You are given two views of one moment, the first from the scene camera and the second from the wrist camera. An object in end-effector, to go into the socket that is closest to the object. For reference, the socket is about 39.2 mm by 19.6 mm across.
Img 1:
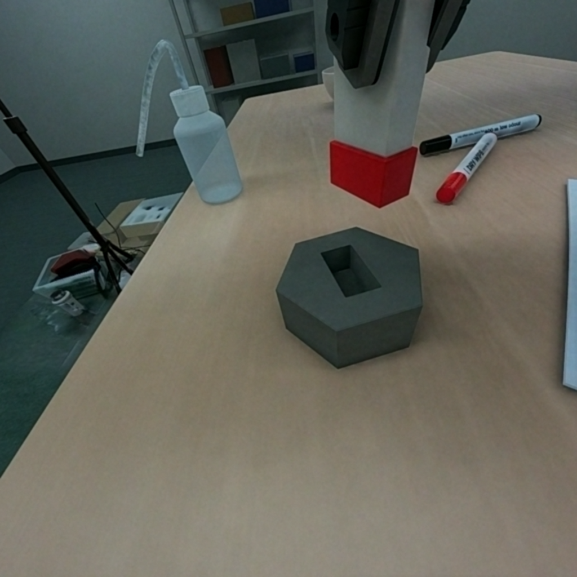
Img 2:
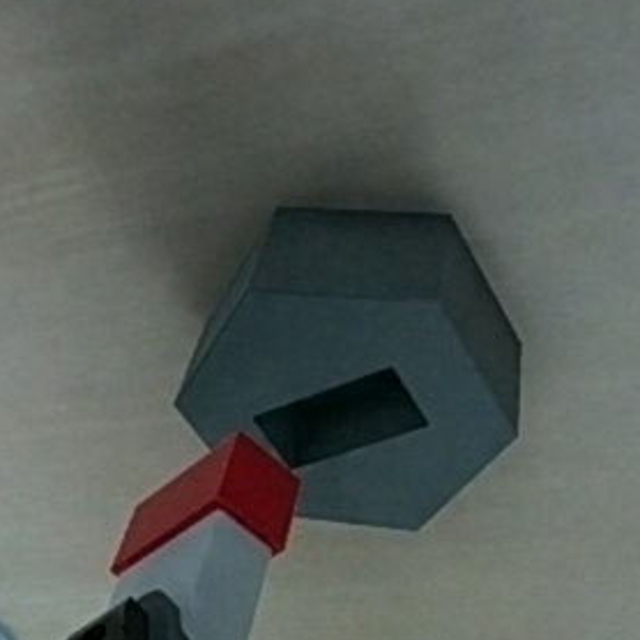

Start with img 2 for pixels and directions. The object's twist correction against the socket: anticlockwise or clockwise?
The twist correction is clockwise.
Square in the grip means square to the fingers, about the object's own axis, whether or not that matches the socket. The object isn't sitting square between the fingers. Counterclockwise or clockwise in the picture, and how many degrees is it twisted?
Counterclockwise, 12°
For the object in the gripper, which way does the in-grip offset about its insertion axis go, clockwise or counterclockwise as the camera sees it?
counterclockwise
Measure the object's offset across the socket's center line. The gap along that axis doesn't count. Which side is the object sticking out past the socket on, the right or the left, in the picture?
left
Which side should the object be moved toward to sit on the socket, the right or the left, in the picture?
right
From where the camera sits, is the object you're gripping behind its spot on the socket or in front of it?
In front
